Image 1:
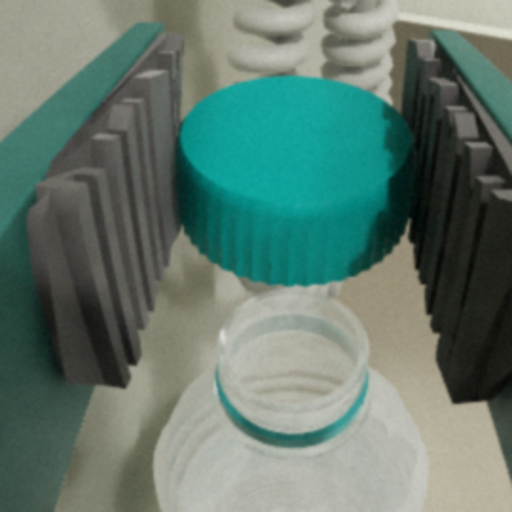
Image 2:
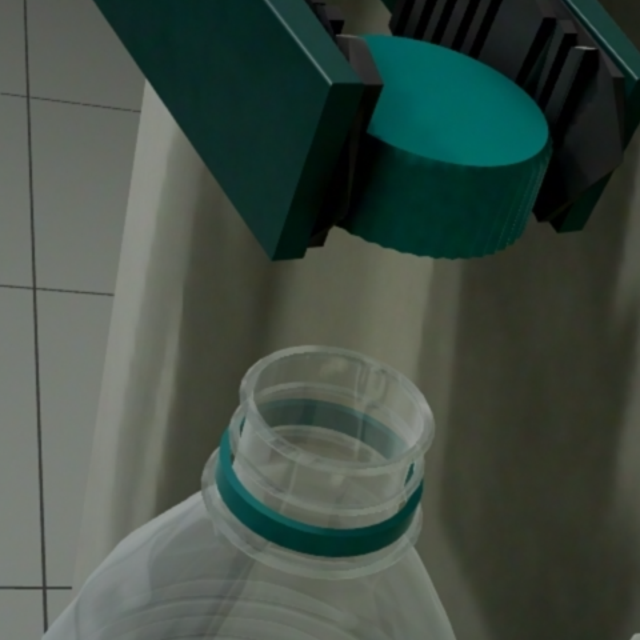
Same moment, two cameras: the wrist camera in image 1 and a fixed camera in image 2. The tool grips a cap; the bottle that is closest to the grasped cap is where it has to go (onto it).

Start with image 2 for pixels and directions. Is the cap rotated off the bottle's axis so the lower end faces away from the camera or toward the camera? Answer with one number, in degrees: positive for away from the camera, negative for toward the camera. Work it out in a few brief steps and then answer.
If it were straight, the cap would be seen about 63° from end-on
It's seen about 61° from end-on
Its rear end leans 63 - 61 = 2° toward the camera, so its lower end points away from the camera
=> 2
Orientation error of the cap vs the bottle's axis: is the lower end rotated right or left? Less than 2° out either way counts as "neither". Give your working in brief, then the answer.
Lower end at [405, 182]
10 mm back along its center line: [427, 111]
If it were straight, that would be at [425, 109]
The difference has a component of 2.0 px right
At about 8.38 px/mm, that's 2.0 / 8.38 = 0.2 mm
Its rear end leans asin(0.2 / 10) = 1° that way, so its lower end points left
=> neither
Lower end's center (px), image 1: [294, 201]
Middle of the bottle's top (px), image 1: [292, 343]
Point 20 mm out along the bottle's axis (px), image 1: [293, 276]
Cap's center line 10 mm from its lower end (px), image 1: [295, 141]
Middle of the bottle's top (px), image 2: [340, 402]
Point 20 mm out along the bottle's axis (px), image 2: [373, 285]
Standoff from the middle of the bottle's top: 35.9 mm
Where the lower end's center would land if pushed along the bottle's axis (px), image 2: [342, 405]
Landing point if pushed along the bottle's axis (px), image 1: [292, 341]
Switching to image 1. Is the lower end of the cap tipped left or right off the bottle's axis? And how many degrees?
1° left
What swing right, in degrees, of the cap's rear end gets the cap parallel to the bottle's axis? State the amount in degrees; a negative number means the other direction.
-1
